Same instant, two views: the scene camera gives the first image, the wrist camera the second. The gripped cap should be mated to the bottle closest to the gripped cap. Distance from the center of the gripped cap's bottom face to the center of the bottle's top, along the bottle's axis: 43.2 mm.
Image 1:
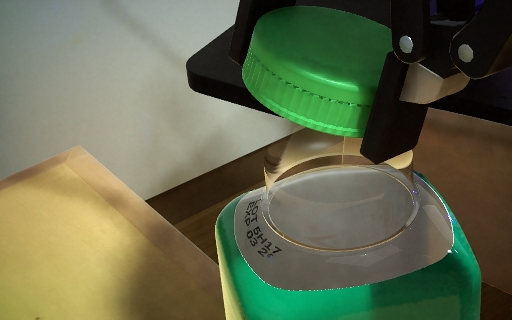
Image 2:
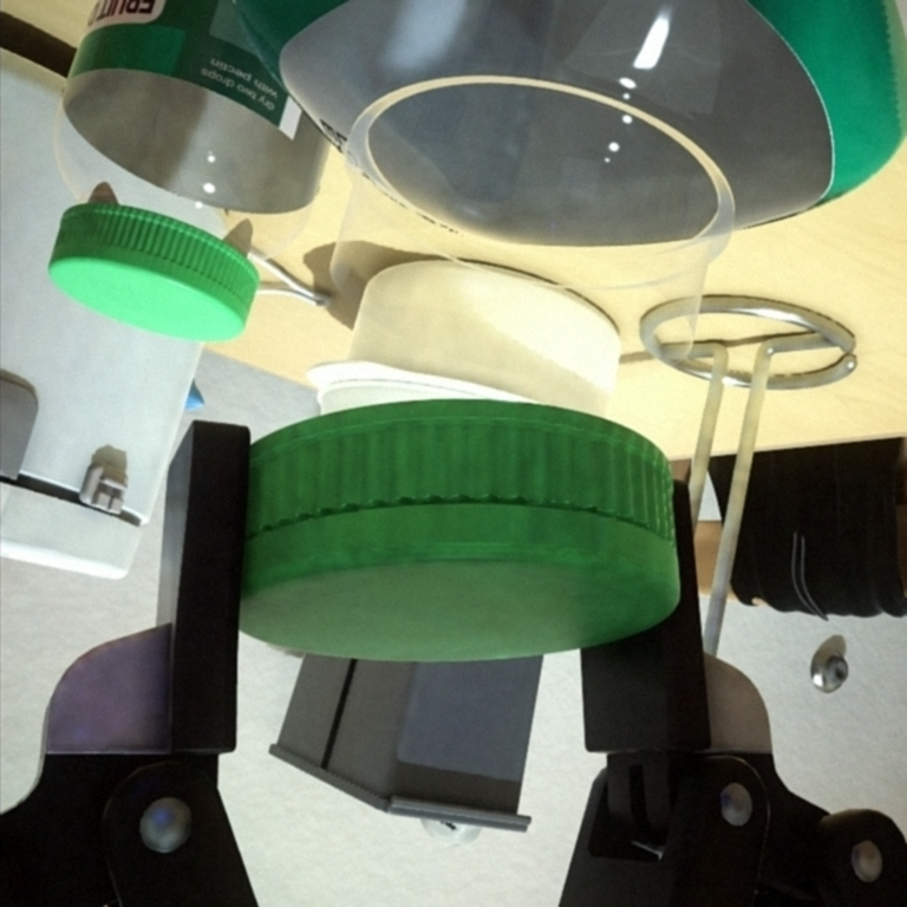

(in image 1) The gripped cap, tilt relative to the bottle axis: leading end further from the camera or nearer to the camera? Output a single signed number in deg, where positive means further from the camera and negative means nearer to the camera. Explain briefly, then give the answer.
Leading end at x=328, y=90
10 mm back along its center line: x=336, y=64
If it were straight, that would be at x=327, y=64
The difference has a component of 1.1 px further from the camera
At about 1.55 px/mm, that's 1.1 / 1.55 = 0.7 mm
Its tail end leans asin(0.7 / 10) = 4° that way, so its leading end points nearer to the camera
=> -4
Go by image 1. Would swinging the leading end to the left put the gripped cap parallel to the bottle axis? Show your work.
Leading end at x=328, y=90
10 mm back along its center line: x=336, y=64
If it were straight, that would be at x=327, y=64
The difference has a component of 9.0 px to the right
At about 3.06 px/mm, that's 9.0 / 3.06 = 2.9 mm
Its tail end leans asin(2.9 / 10) = 17° that way, so its leading end points to the left
=> No
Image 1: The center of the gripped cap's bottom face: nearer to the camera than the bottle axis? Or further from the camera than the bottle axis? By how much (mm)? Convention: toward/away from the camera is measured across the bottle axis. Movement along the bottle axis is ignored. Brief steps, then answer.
Image 1: leading end at x=328, y=90, bottle at x=340, y=196
Image 2: leading end at x=448, y=493, bottle at x=533, y=210
Let g be the gap along the axis, d the offset away from image 1's camera, and s the offset to the right in image 1
s ≈ -2.2 mm
In image 1 it looks 35.3 mm out along the axis: 0.8 g + 0.6 d = 35.3
In image 2 it looks 38.4 mm out along the axis: 0.89 g - 0.41 d - 0.18 s = 38.4
Solving: g = 43.2 mm, d = 1.2 mm
=> 1.2 mm further
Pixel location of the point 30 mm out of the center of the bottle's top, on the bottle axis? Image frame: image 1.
x=336, y=125
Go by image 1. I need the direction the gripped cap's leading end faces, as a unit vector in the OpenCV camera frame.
[-0.22, 0.83, 0.51]
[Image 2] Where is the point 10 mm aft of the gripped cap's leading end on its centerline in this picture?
x=449, y=565
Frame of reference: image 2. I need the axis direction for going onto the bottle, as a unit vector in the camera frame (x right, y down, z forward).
[0.23, -0.95, 0.21]
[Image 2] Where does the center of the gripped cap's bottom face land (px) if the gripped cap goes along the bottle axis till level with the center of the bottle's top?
x=516, y=205
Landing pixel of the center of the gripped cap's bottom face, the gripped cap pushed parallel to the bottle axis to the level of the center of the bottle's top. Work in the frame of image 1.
x=333, y=194
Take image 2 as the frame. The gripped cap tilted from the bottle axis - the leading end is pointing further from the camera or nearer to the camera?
Further
